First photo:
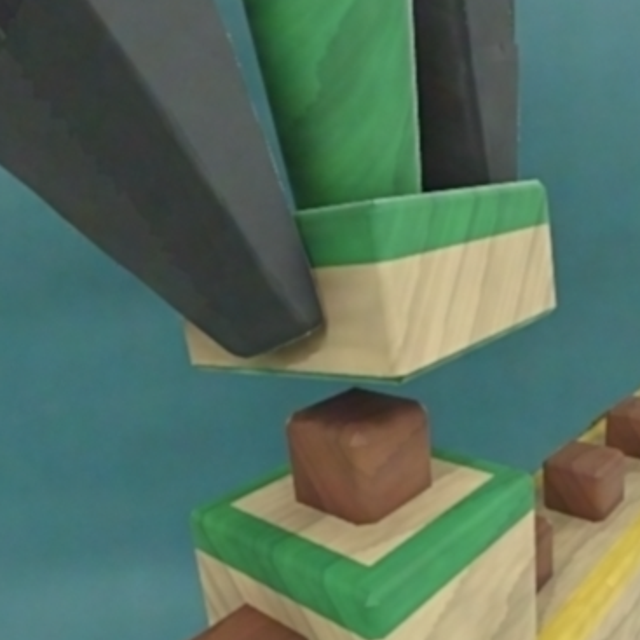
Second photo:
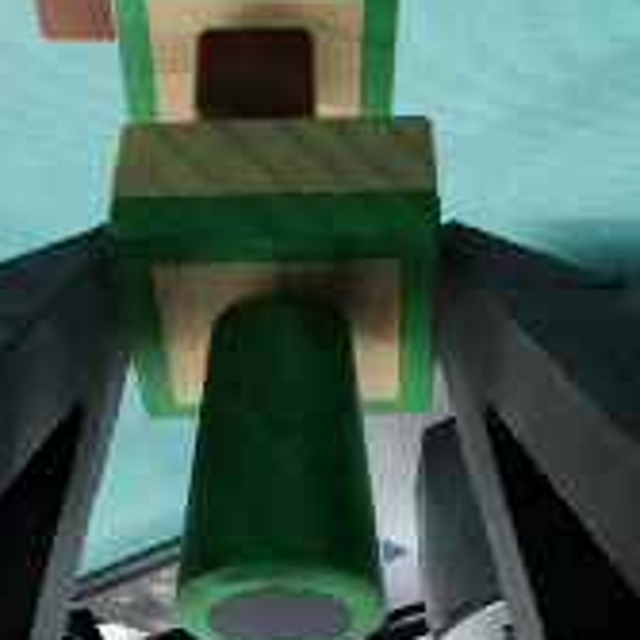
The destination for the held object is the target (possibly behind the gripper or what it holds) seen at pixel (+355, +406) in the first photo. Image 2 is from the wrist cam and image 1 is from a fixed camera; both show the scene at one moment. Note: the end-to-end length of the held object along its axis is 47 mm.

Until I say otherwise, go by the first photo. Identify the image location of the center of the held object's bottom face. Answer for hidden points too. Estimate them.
(379, 341)
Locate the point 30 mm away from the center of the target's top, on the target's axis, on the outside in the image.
(329, 143)
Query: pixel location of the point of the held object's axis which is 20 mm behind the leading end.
(353, 166)
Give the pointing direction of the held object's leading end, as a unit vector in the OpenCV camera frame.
[0.14, 0.96, 0.24]
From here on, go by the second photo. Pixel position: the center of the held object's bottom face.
(282, 215)
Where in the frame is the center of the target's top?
(255, 147)
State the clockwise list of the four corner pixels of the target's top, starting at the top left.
(192, 109), (313, 109), (313, 182), (199, 182)
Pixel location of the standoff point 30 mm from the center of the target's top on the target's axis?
(250, 391)
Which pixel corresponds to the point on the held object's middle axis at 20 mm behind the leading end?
(281, 370)
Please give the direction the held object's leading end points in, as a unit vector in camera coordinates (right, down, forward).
[-0.02, -0.68, 0.73]
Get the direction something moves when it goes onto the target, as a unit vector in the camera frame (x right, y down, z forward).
[-0.01, -0.74, 0.67]
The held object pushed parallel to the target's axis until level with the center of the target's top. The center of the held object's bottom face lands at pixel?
(282, 158)
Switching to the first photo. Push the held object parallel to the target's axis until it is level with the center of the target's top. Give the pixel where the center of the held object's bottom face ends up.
(384, 401)
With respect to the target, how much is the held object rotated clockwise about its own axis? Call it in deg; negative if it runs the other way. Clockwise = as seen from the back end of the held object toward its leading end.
-2
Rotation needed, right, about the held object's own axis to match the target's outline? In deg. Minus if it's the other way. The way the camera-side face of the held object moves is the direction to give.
-2
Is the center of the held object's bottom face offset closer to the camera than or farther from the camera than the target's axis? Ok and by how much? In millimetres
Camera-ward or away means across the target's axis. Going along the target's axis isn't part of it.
0.6 mm farther
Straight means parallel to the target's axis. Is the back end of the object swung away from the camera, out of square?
Yes
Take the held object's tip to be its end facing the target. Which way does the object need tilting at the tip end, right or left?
Left
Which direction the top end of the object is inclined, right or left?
It is inclined to the left.
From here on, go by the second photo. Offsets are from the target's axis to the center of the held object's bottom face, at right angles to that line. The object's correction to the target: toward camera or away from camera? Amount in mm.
Toward camera, 2.0 mm.
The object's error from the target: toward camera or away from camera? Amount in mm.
Away from camera, 2.0 mm.
